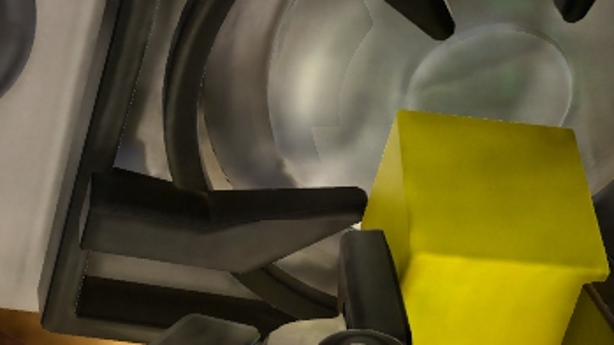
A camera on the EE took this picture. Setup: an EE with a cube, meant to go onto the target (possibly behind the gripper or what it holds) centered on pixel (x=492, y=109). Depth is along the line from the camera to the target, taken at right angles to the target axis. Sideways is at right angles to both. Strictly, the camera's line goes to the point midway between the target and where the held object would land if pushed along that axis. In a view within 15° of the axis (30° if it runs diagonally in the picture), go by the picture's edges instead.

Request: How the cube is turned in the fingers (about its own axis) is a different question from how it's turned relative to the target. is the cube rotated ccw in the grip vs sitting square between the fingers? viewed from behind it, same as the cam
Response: no

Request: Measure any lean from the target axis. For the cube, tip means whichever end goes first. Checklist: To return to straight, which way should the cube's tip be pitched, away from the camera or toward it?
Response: The tip should be pitched 6° away from the camera.

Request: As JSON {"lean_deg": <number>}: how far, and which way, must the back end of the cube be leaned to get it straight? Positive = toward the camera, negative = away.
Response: {"lean_deg": 6}

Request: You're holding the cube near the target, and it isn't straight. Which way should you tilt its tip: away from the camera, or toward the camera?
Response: away

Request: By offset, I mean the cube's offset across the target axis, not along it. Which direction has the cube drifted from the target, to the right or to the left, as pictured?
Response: It has drifted to the left.

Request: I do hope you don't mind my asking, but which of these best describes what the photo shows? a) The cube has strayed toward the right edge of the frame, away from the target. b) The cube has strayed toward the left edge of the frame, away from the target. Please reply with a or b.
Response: b

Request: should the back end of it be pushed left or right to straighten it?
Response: right

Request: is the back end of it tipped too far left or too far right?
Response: left

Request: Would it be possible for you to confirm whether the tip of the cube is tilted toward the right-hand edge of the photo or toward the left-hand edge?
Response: It is tilted toward the right-hand edge.
